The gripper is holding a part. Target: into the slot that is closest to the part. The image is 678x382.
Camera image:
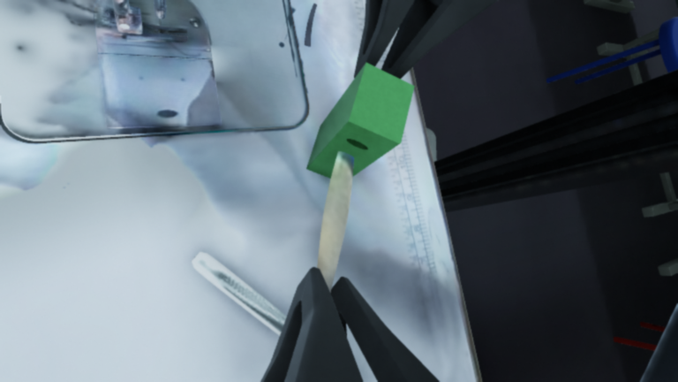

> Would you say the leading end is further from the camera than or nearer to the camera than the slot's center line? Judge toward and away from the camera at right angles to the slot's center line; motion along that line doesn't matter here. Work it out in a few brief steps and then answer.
Leading end at (346, 155), slot at (357, 144)
Gap along the axis ≈ 10.1 mm
Pushed straight in, it lands at (351, 138)
Its miss has a component of 3.5 px nearer to the camera
Scale that way ≈ 0.83 px/mm
Offset = 3.5 / 0.83 = 4.2 mm
Answer: nearer

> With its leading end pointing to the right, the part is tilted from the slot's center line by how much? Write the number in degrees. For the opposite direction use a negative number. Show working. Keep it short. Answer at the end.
Leading end at (346, 155)
50 mm back along its center line: (330, 243)
If it were straight, that would be at (319, 246)
The difference has a component of 9.6 px to the right
At about 2.13 px/mm, that's 9.6 / 2.13 = 4.5 mm
Its tail end leans asin(4.5 / 50) = 5° that way, so its leading end points to the left
Answer: -5

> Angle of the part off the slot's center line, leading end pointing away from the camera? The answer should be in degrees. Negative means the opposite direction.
12

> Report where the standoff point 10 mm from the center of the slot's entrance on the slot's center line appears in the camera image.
(352, 160)

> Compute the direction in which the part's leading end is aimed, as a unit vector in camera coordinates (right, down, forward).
[0.15, -0.85, 0.50]

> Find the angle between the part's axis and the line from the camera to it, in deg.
54
